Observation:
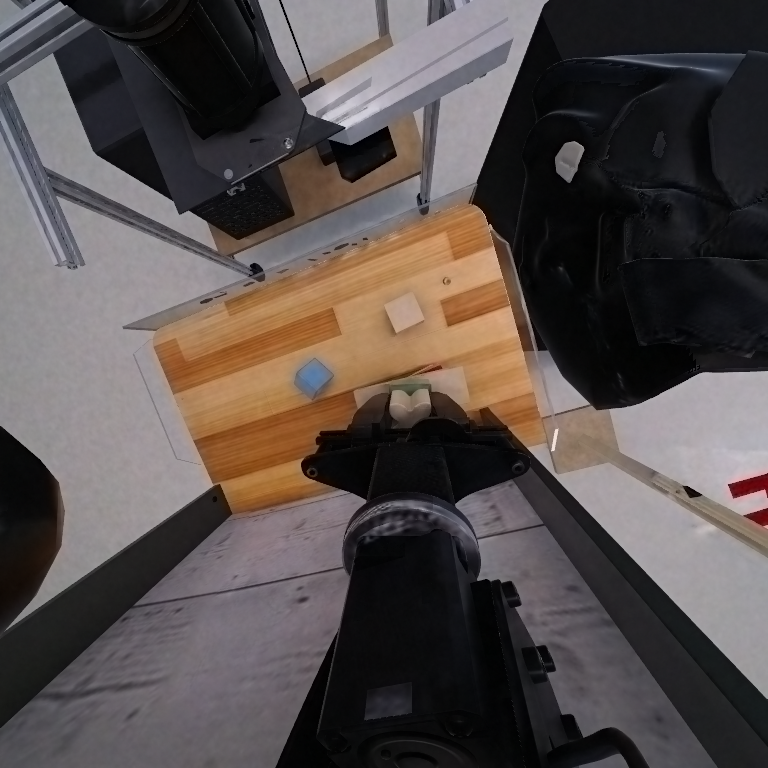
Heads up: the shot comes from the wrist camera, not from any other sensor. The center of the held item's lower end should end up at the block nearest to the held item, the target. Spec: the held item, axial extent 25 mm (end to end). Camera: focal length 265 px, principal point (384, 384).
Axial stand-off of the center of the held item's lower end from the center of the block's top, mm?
Hard to tell from nearly end-on: about 0 to 12 mm. A side view would help.
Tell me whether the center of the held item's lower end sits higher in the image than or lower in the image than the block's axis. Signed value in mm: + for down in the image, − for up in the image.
0
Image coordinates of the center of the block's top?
(410, 405)
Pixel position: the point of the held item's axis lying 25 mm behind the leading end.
(410, 422)
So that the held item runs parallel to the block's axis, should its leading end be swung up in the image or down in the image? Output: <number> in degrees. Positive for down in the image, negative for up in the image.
10.3
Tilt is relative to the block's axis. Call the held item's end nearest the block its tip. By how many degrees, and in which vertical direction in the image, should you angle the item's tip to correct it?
10.3° down
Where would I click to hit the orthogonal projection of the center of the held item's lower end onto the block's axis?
(410, 405)
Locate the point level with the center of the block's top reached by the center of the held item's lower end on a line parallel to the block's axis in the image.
(410, 405)
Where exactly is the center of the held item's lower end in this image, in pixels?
(410, 405)
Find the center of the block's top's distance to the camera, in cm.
18.3 cm
